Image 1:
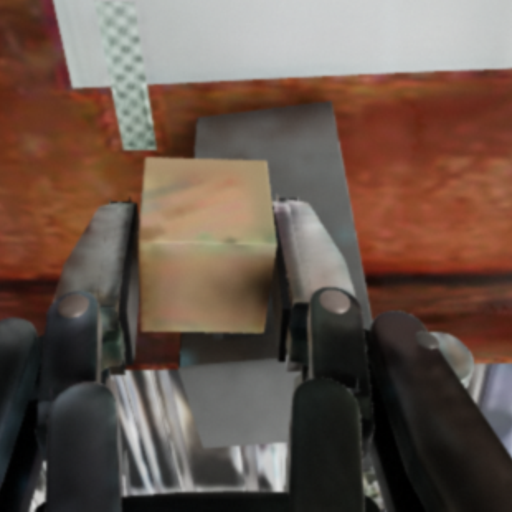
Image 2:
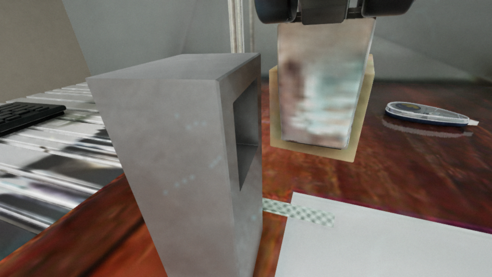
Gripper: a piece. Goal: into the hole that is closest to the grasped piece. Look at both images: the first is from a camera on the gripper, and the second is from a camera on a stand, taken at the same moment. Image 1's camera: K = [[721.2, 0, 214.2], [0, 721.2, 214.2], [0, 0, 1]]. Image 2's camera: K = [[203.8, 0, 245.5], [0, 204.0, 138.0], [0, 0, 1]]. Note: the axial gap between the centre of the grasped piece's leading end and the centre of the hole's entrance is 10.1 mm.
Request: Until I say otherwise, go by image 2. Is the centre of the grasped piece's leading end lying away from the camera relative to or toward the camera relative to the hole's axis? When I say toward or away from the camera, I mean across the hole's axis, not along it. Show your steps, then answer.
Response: Image 2: leading end at [282, 98], hole at [249, 130]
Image 1: leading end at [202, 287], hole at [272, 287]
Let g be the gap along the axis, d the offset away from image 2's camera, and s the offset downward in image 2
s ≈ -13.1 mm
In image 2 it looks 12.6 mm out along the axis: 0.97 g + 0.23 d + 0.02 s = 12.6
In image 1 it looks -17.8 mm across the axis (right is positive): -0.89 d + 0.45 s = -17.8
Solving: g = 10.1 mm, d = 13.4 mm
Final answer: away

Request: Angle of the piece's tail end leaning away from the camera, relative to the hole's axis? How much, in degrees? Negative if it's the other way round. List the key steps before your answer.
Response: Leading end at [282, 98]
20 mm back along its center line: [333, 103]
If it were straight, that would be at [333, 100]
The difference has a component of 1.8 px toward the camera
At about 0.46 px/mm, that's 1.8 / 0.46 = 3.9 mm
Its tail end leans asin(3.9 / 20) = 11° that way, so its leading end points away from the camera
Final answer: -11

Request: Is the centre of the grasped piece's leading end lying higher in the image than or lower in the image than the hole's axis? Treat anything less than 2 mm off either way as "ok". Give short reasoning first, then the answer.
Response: Leading end at [282, 98], hole at [249, 130]
Gap along the axis ≈ 10.1 mm
Pushed straight in, it lands at [258, 97]
Its miss has a component of 33.0 px up in the image
Scale that way ≈ 2.52 px/mm
Offset = 33.0 / 2.52 = 13.1 mm
Final answer: higher

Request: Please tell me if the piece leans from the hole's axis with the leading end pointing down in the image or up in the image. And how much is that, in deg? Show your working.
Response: Leading end at [282, 98]
20 mm back along its center line: [333, 103]
If it were straight, that would be at [333, 100]
The difference has a component of 3.7 px down in the image
At about 2.66 px/mm, that's 3.7 / 2.66 = 1.4 mm
Its tail end leans asin(1.4 / 20) = 4° that way, so its leading end points up in the image
Final answer: 4° up
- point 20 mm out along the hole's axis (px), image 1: [264, 232]
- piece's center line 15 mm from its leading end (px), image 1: [204, 244]
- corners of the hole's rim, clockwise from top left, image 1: [215, 251], [327, 240], [339, 328], [212, 339]
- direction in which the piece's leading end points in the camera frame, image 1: [-0.05, 0.74, 0.67]
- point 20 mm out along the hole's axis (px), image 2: [304, 134]
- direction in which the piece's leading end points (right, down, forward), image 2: [-0.89, -0.17, 0.42]
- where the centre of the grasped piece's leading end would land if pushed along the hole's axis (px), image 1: [208, 313]
